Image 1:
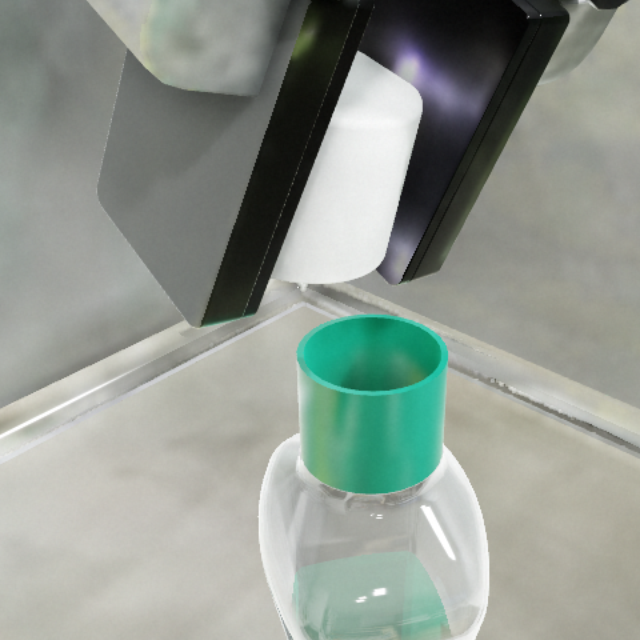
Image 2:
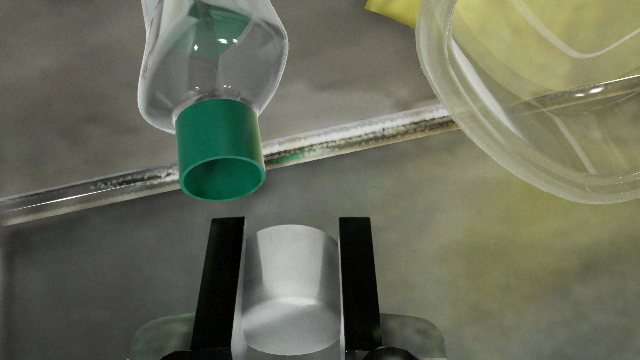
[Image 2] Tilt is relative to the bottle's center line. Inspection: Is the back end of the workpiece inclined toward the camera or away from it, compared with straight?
The back end is inclined 10° toward the camera.
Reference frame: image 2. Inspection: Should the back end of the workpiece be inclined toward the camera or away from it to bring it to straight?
The back end should be inclined 10° away from the camera.
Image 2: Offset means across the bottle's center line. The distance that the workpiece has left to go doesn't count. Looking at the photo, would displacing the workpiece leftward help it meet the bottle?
Yes
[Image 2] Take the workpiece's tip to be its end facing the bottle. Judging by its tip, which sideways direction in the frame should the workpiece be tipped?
Left
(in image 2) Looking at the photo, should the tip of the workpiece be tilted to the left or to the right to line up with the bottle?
To the left.
